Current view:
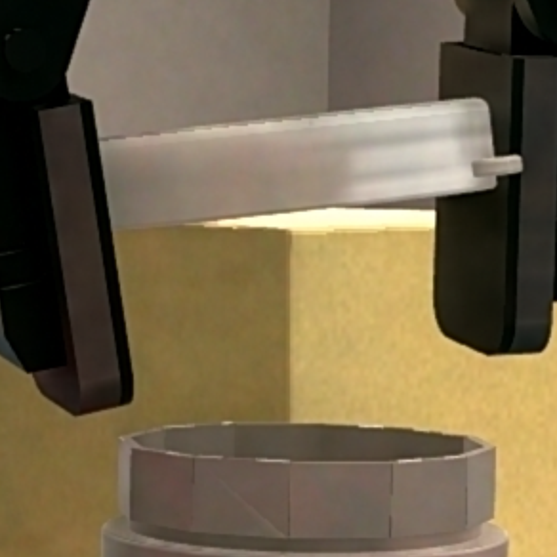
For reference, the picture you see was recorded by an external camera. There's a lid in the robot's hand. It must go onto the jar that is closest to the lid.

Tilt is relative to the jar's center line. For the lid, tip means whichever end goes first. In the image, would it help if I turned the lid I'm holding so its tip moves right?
No

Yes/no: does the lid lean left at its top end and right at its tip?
yes

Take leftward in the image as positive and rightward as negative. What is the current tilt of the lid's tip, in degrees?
-7°

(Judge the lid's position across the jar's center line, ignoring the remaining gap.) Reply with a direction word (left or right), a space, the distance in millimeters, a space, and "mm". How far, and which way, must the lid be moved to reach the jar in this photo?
right 3.2 mm
